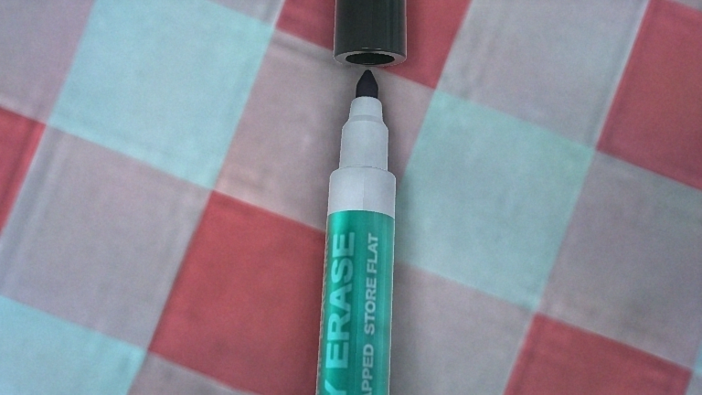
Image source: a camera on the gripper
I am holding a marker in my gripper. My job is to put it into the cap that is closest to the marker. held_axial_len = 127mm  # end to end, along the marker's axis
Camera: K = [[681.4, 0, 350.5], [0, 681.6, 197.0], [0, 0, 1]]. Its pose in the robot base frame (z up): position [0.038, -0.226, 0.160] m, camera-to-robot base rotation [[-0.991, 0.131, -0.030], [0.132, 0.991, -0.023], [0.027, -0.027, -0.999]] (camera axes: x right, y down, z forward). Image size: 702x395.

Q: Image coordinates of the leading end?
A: x=368, y=70
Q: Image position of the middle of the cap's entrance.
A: x=369, y=59
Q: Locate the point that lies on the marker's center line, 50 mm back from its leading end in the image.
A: x=357, y=281
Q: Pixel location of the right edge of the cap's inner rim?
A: x=394, y=59
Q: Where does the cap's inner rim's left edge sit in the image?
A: x=345, y=58
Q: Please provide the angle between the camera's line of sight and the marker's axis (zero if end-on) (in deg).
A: 62 deg
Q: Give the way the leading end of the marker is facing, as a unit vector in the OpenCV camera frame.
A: [0.05, -0.95, 0.30]
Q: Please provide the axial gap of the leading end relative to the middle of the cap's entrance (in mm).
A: 1.1 mm
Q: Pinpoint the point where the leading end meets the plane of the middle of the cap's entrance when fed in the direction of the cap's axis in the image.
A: x=368, y=66
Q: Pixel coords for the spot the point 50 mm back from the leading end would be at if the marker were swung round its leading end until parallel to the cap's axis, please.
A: x=364, y=284
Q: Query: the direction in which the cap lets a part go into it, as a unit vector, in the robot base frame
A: [-0.15, -0.99, 0.00]
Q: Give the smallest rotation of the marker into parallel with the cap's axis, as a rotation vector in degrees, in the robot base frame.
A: [-15, 2, 2]
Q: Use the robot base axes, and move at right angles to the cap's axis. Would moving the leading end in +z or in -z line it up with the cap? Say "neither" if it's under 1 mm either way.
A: +z
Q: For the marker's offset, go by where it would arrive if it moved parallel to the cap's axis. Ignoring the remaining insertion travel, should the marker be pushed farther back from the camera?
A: No.
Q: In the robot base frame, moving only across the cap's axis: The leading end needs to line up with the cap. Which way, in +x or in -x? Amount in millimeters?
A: 0.0 mm
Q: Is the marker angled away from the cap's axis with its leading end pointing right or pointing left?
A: right
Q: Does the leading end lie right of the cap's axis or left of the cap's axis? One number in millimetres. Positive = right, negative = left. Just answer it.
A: -0.4
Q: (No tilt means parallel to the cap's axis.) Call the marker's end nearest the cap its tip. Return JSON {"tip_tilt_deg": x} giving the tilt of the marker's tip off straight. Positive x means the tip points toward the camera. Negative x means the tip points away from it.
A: {"tip_tilt_deg": -16}
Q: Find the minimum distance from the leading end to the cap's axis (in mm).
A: 7.1 mm
